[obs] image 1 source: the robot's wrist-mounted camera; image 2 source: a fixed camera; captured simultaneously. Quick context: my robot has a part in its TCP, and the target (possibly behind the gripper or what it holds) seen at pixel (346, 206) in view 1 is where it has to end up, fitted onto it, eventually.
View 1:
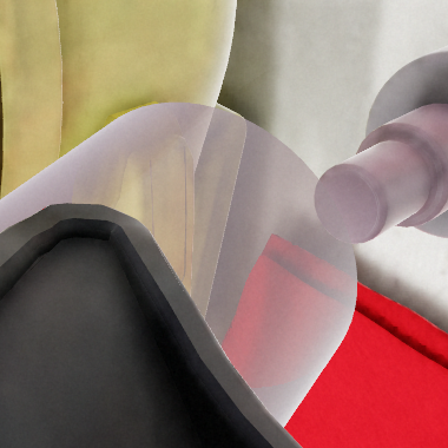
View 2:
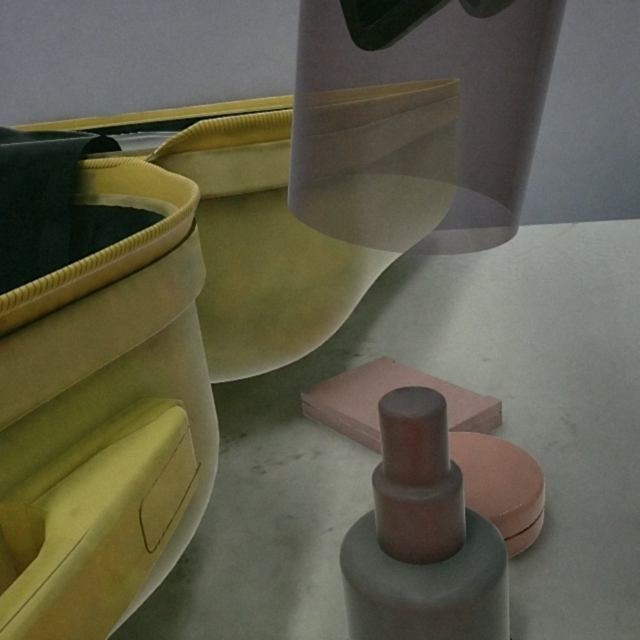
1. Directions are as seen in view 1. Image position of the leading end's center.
[204, 256]
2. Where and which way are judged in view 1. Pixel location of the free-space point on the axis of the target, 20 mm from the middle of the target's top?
[286, 240]
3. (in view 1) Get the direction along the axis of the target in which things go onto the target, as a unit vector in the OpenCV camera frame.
[0.66, -0.39, 0.64]
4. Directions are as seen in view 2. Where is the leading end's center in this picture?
[402, 208]
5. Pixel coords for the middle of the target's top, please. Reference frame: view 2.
[411, 398]
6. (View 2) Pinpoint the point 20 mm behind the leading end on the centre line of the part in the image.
[414, 116]
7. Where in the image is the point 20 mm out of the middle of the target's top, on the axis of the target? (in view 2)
[406, 318]
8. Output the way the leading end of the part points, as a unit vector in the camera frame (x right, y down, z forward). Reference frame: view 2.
[-0.07, 0.88, 0.47]
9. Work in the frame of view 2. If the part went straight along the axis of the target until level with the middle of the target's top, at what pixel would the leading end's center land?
[414, 388]
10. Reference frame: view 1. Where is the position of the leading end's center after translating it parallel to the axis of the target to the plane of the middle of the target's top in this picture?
[350, 179]
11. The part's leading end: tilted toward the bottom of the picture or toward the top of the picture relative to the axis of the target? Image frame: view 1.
up
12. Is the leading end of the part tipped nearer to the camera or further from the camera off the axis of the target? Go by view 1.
further
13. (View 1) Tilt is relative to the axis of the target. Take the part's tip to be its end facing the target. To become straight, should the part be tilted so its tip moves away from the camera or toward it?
It should be tilted so its tip moves toward the camera.
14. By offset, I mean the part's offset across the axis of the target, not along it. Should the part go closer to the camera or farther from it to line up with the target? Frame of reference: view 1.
Farther
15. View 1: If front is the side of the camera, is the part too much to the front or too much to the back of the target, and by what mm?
Too much to the front, 3.7 mm.
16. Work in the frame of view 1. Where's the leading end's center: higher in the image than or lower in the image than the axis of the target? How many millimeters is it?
higher, 4.1 mm
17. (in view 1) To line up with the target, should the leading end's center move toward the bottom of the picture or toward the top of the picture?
down
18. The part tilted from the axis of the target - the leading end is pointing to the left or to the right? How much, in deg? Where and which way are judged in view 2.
left, 11°
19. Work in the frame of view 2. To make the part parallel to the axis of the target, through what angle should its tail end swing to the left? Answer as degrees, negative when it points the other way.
11
